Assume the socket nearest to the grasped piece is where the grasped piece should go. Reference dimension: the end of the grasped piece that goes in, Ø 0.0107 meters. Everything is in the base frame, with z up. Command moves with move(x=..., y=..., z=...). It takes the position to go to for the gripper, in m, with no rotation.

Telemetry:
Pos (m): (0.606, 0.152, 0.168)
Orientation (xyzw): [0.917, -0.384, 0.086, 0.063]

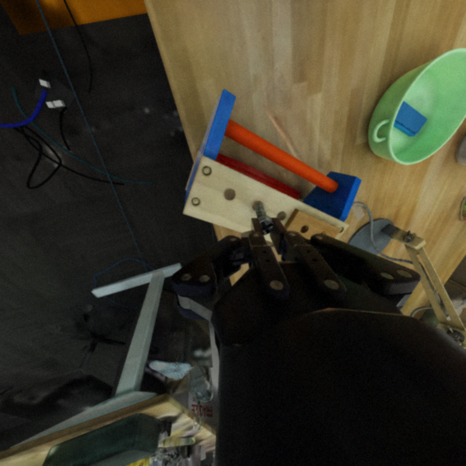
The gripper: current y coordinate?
0.152 m
